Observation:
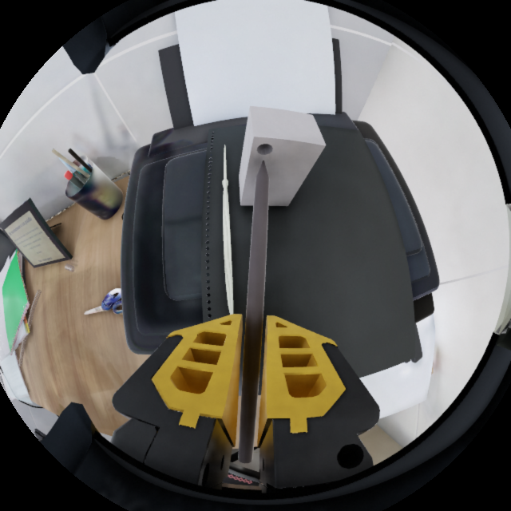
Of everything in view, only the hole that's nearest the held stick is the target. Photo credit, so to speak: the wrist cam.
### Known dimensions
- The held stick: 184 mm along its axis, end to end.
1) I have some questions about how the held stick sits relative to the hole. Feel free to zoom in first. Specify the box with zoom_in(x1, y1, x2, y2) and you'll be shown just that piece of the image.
zoom_in(210, 130, 310, 230)
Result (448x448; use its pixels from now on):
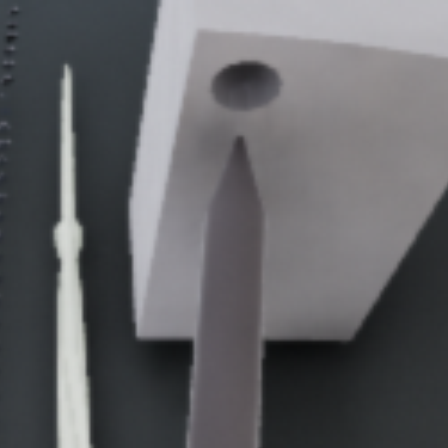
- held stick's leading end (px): [239, 136]
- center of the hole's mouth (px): [246, 86]
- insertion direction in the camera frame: [-0.08, -0.97, 0.25]
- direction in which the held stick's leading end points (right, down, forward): [0.06, -0.97, 0.25]
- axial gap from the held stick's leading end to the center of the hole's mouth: 1.6 mm
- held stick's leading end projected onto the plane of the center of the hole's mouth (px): [238, 128]
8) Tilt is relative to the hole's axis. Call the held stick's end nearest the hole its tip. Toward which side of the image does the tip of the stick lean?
Right
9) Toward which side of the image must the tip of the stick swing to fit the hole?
Left
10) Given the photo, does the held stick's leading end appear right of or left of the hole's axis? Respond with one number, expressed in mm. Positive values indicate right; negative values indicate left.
-1.9
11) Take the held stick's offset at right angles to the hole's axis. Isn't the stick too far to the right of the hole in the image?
No
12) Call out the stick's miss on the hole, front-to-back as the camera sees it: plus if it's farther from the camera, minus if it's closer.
+8.5 mm
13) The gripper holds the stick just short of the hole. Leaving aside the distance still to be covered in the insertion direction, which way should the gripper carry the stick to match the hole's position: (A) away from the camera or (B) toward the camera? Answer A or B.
B
